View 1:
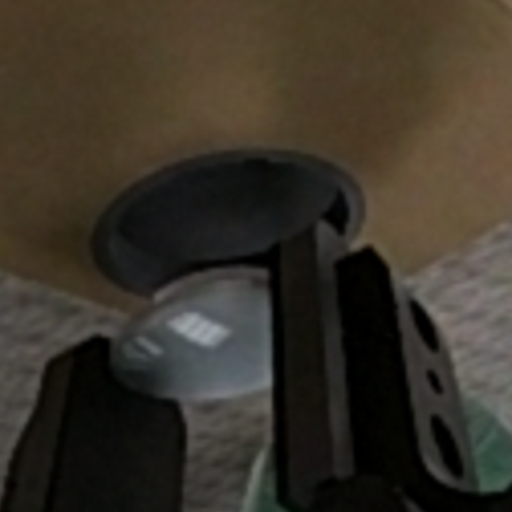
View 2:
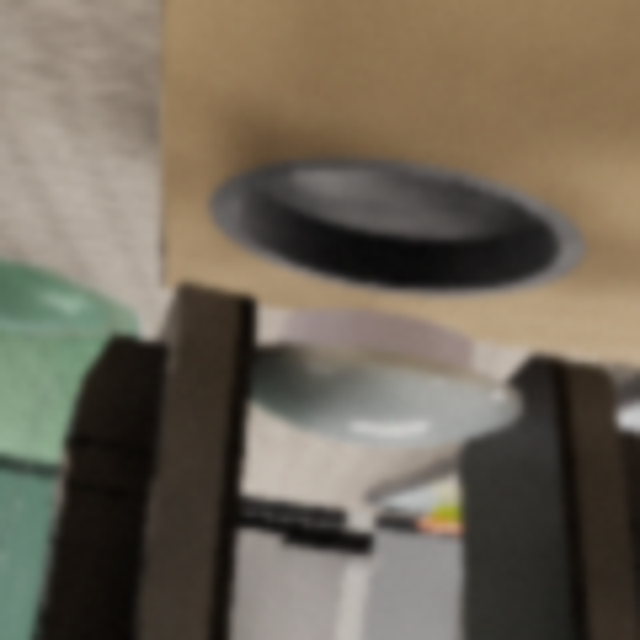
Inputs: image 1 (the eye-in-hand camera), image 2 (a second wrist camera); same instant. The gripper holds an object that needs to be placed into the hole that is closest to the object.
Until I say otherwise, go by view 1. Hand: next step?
Move the object 3.2 mm to the right and 2.2 mm away from the viewer. Then slide it straight in.
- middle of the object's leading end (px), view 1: [218, 304]
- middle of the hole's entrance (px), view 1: [231, 234]
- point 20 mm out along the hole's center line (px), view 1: [252, 363]
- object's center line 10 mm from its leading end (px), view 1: [230, 374]
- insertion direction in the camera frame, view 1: [-0.20, -0.73, 0.65]
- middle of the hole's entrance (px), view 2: [395, 237]
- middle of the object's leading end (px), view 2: [377, 336]
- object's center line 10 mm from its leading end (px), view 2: [363, 436]
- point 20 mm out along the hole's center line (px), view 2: [372, 425]
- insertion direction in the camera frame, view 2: [0.11, -0.91, 0.40]
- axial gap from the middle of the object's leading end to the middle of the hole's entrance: 11.8 mm
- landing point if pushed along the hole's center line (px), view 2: [391, 223]
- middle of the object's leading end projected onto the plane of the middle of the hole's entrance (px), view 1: [208, 229]

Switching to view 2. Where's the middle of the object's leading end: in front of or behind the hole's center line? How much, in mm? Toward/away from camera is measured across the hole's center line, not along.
in front, 3.8 mm
